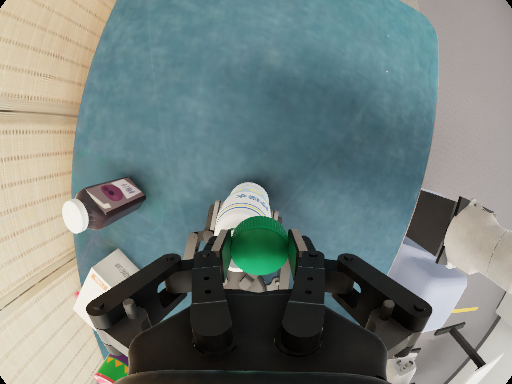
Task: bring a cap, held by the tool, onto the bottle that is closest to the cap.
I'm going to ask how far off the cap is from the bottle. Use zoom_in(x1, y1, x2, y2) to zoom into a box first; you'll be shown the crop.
zoom_in(160, 140, 330, 310)
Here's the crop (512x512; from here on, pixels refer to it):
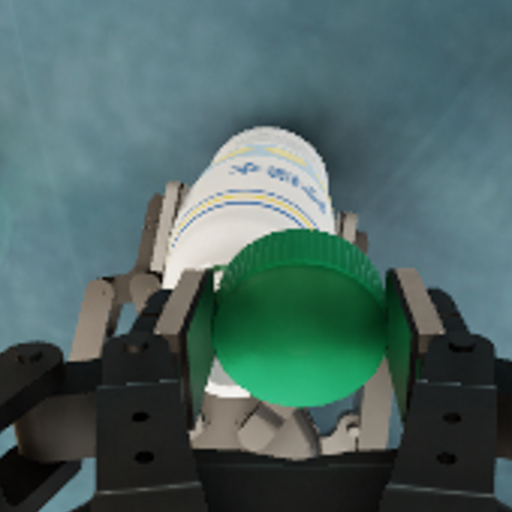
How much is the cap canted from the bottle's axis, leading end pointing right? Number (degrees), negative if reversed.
-1.6
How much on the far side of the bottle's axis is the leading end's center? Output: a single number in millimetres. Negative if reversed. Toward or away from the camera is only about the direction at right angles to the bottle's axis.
-21.2
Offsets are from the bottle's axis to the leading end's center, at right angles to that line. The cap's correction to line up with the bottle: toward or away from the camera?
Away
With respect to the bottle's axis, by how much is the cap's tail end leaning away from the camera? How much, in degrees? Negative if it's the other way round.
6.5
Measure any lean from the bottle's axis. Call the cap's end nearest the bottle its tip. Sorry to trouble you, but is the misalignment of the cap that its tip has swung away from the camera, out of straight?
No
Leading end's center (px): [300, 303]
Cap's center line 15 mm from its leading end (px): [300, 337]
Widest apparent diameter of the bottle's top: 124 px
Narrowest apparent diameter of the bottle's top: 107 px
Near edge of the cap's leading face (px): [313, 228]
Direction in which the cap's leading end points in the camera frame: [0.02, -0.31, 0.95]
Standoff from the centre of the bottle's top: 10.8 mm
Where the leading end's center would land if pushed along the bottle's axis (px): [300, 286]
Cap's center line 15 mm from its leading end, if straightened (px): [299, 330]
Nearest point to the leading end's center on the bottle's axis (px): [224, 366]
